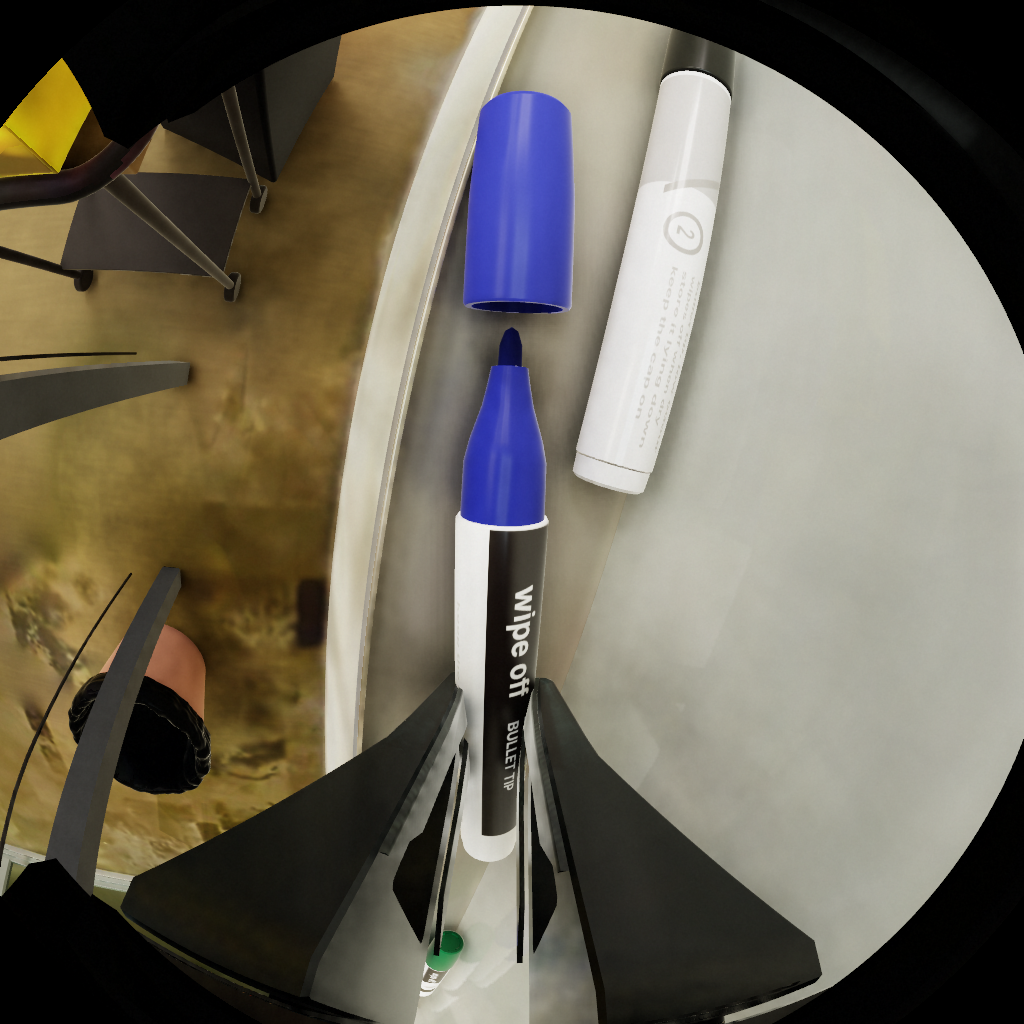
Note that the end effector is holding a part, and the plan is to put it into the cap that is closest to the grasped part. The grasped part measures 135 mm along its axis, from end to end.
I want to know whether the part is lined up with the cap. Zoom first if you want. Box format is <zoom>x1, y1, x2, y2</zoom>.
<zoom>410, 240, 650, 480</zoom>
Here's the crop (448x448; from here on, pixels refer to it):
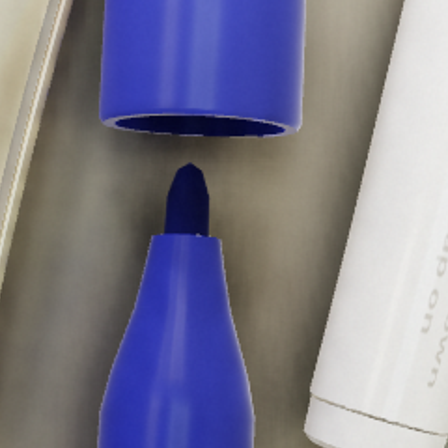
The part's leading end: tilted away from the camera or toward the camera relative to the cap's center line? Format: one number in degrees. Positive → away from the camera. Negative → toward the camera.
6.9
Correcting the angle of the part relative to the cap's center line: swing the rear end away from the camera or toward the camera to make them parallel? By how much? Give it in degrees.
Away, 6.9°
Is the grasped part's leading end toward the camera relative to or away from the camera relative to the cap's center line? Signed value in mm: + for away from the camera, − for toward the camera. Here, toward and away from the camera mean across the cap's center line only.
5.0
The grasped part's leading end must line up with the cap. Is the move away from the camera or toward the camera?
Toward
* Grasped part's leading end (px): [190, 162]
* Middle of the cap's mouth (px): [200, 125]
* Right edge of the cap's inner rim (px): [285, 130]
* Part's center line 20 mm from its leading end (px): [179, 367]
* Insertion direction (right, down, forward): [0.04, -0.94, -0.35]
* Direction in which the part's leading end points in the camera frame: [0.05, -0.97, -0.23]
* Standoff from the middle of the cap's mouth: 3.1 mm
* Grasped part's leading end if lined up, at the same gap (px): [198, 158]
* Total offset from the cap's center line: 5.1 mm
